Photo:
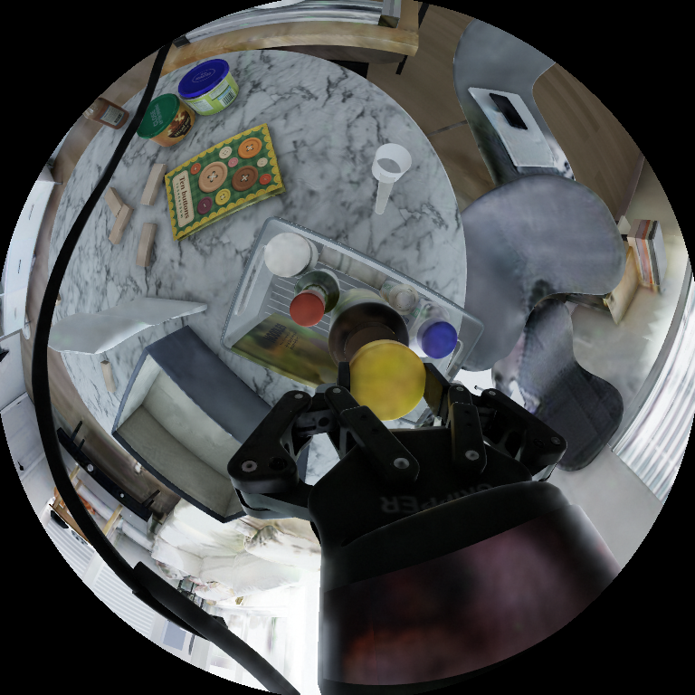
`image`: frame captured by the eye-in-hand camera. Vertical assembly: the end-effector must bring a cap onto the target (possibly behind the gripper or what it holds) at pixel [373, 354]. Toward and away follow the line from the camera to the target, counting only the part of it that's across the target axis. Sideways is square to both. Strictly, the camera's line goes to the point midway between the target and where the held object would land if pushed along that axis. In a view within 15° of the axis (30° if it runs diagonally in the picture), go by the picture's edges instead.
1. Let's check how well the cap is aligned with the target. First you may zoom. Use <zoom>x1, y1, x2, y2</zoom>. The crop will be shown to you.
<zoom>290, 280, 440, 430</zoom>
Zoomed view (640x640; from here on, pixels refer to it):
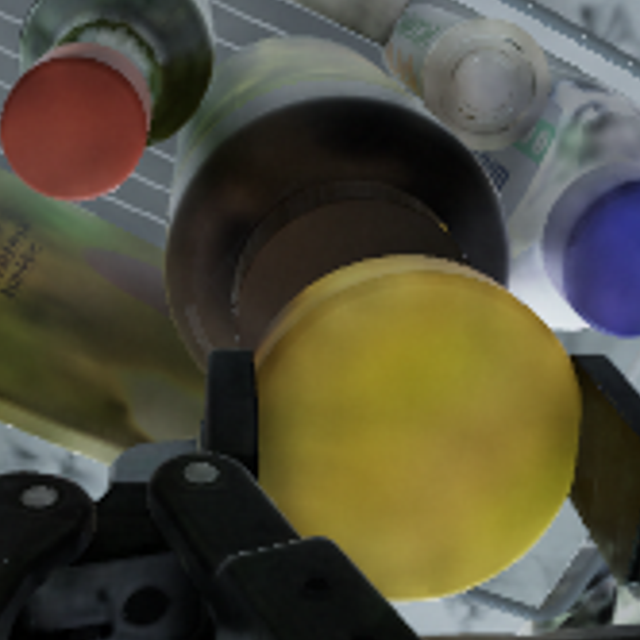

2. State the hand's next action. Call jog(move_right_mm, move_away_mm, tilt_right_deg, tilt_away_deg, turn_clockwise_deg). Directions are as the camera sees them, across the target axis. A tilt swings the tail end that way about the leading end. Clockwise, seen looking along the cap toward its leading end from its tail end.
jog(-0.6, -3.5, -3, 7, 0)
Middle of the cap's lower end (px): (400, 418)
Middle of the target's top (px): (359, 318)
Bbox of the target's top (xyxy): [234, 197, 478, 429]
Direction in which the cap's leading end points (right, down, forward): [-0.04, -0.20, 0.98]
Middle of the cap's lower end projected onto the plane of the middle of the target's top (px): (367, 332)
